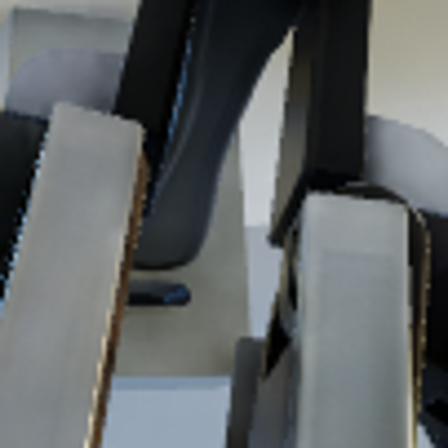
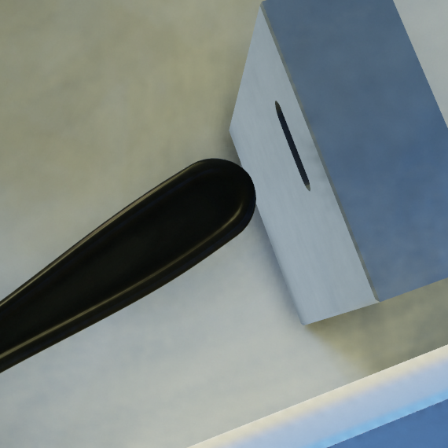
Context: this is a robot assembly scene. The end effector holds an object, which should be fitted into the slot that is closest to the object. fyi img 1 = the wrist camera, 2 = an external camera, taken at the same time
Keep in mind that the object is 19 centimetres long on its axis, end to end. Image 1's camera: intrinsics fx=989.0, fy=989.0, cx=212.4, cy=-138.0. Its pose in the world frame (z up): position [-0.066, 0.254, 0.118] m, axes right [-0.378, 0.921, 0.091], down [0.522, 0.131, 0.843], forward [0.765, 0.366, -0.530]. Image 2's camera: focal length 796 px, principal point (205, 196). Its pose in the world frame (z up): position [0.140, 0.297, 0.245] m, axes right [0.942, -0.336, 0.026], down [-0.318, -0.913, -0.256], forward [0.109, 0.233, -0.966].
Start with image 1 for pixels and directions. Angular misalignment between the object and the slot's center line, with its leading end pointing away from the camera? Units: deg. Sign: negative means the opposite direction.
10

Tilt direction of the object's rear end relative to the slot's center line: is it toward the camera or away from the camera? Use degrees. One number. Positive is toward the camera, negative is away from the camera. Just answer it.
10

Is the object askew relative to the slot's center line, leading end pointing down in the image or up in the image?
down

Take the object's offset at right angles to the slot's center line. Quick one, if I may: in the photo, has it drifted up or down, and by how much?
Up, 5 mm
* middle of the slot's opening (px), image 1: (149, 293)
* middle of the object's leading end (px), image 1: (154, 266)
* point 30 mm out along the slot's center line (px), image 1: (193, 267)
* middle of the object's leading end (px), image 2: (249, 175)
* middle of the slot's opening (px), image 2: (292, 146)
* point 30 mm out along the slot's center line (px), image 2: (164, 188)
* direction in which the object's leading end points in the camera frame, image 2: [0.83, -0.55, 0.06]
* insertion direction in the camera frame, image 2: [0.94, -0.32, 0.11]
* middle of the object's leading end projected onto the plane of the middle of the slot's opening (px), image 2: (293, 160)
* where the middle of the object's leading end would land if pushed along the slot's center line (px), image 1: (139, 275)
